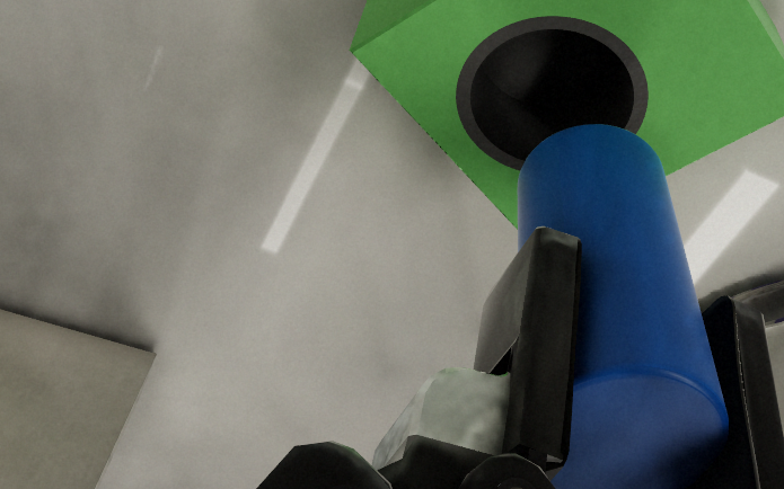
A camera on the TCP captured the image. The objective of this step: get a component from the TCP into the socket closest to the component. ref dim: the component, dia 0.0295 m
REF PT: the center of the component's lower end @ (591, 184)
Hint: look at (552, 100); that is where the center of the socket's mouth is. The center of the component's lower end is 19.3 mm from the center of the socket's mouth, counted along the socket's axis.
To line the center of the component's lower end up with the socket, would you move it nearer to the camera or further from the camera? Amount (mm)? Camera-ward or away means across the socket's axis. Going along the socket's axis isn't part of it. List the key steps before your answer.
Leading end at (591, 184), socket at (552, 100)
Gap along the axis ≈ 19.3 mm
Pushed straight in, it lands at (586, 127)
Its miss has a component of 28.5 px further from the camera
Scale that way ≈ 3.77 px/mm
Offset = 28.5 / 3.77 = 7.6 mm
Answer: Nearer, 7.6 mm
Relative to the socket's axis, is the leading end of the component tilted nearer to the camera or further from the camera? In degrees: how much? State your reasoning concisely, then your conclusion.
If it were straight, the component would be seen about 40° from end-on
It's seen about 37° from end-on
Its tail end leans 40 - 37 = 3° nearer to the camera, so its leading end points further from the camera
Answer: Further, 3 deg
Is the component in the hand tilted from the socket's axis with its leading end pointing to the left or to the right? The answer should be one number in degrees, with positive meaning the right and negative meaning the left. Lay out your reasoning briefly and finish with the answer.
Leading end at (591, 184)
50 mm back along its center line: (617, 381)
If it were straight, that would be at (606, 395)
The difference has a component of 11.2 px to the right
At about 6.6 px/mm, that's 11.2 / 6.6 = 1.7 mm
Its tail end leans asin(1.7 / 50) = 2° that way, so its leading end points to the left
Answer: -2
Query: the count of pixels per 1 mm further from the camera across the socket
3.9
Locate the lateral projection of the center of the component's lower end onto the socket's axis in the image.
(553, 156)
